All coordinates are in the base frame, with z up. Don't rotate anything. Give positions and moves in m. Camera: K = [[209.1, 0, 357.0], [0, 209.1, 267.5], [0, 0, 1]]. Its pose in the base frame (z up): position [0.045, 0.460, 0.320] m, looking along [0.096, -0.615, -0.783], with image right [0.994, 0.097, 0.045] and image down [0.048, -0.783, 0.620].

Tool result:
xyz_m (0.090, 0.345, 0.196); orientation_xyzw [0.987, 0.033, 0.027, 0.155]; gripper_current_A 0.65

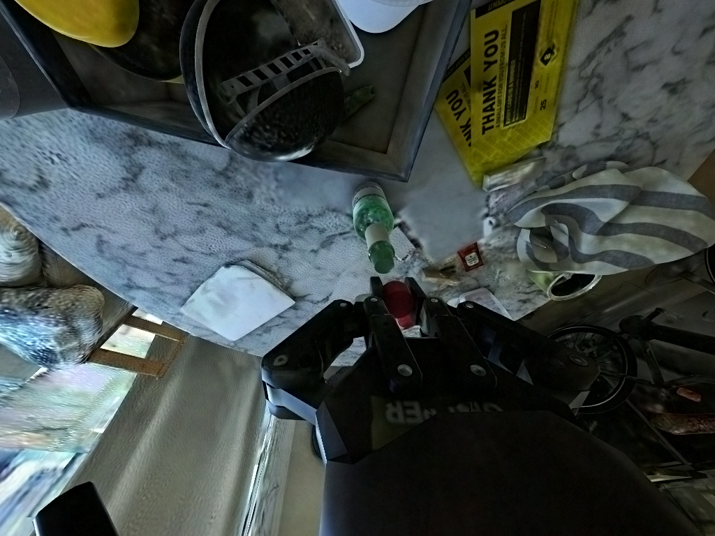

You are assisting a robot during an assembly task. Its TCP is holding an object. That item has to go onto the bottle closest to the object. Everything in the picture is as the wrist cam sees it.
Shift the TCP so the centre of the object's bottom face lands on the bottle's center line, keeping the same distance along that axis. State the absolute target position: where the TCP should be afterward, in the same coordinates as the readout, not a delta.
(0.088, 0.345, 0.196)
